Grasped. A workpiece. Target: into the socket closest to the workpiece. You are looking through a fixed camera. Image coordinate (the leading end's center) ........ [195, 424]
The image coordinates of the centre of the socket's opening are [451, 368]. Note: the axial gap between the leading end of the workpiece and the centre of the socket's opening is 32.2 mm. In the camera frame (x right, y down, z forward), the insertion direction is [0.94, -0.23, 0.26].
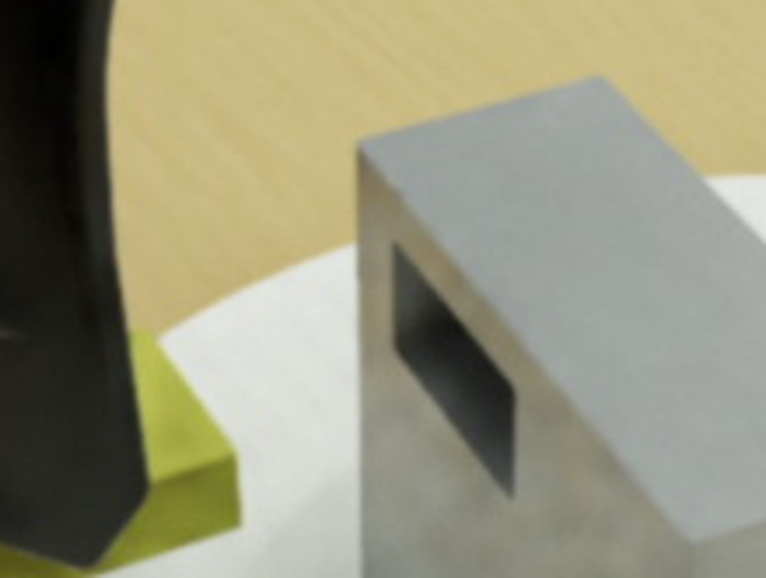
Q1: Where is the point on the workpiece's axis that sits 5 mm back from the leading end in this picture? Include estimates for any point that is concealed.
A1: [155, 437]
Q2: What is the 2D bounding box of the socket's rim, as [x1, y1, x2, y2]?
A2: [392, 237, 515, 504]
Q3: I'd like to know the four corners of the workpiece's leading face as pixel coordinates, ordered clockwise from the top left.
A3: [146, 323], [238, 449], [246, 529], [154, 400]
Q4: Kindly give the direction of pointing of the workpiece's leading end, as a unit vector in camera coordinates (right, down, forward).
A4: [0.93, -0.26, 0.25]
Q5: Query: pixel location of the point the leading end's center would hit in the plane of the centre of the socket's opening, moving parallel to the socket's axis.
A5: [449, 350]
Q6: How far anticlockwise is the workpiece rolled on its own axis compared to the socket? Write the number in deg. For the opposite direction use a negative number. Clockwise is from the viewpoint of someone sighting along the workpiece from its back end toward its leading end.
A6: 2
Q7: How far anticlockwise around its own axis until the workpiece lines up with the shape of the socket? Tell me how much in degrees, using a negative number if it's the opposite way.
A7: -2
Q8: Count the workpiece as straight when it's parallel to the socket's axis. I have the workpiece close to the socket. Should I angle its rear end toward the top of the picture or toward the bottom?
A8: Top
